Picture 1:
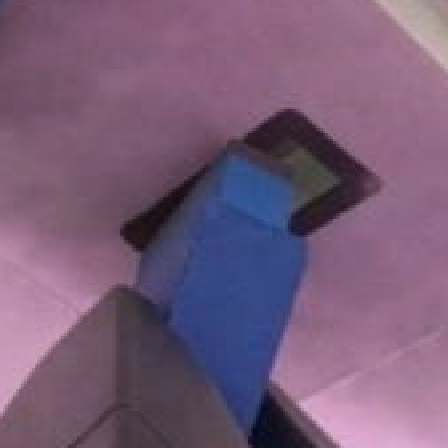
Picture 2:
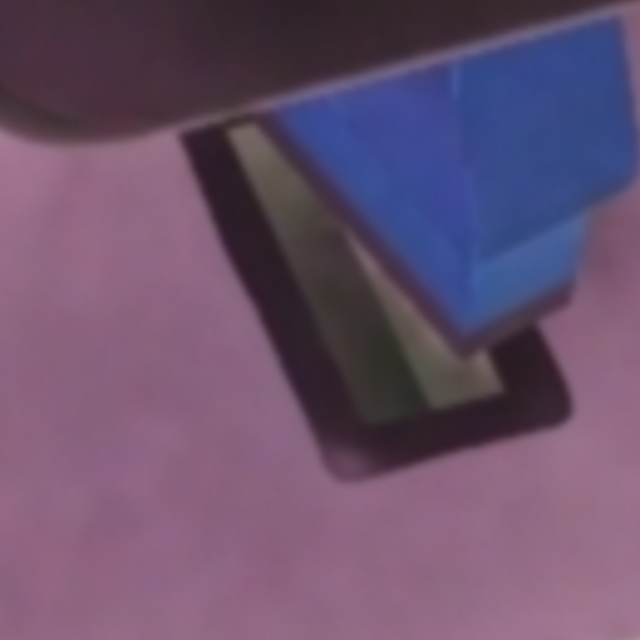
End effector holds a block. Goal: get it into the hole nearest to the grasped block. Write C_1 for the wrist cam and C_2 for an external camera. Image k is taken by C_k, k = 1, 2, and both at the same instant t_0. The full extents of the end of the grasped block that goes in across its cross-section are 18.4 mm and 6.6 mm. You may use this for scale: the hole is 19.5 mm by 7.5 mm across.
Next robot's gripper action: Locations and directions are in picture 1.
Roll the block 15° clockwise, as seen from its rear end. Shift the block 3 mm right. Then push it straight in.
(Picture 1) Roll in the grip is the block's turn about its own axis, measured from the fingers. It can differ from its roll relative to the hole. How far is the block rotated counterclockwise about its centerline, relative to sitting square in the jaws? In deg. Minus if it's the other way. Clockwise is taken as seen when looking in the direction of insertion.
13
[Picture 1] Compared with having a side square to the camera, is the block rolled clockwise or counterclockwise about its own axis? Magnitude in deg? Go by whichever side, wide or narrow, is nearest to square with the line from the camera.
20° clockwise
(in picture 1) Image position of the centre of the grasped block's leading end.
(215, 213)
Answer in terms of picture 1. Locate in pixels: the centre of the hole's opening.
(244, 210)
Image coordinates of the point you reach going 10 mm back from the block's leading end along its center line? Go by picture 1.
(198, 293)
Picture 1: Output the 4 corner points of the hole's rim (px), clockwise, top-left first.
(148, 235), (290, 135), (347, 184), (205, 276)
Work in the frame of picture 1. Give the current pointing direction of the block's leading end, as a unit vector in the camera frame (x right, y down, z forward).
[0.06, -0.68, 0.73]
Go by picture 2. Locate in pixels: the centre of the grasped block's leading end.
(403, 202)
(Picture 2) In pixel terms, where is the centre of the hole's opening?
(364, 253)
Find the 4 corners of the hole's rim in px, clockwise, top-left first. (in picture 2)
(218, 118), (364, 83), (513, 391), (364, 429)
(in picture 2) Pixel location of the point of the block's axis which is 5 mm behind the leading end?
(412, 136)
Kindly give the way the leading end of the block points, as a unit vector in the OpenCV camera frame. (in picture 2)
[-0.09, 0.61, 0.79]
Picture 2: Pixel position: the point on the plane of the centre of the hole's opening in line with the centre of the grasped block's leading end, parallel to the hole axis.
(400, 221)
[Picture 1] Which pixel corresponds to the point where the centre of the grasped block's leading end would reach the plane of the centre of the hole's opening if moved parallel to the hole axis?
(217, 203)
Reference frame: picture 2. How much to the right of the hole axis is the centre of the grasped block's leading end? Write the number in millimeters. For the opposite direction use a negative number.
1
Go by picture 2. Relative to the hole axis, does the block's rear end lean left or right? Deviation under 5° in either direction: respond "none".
none
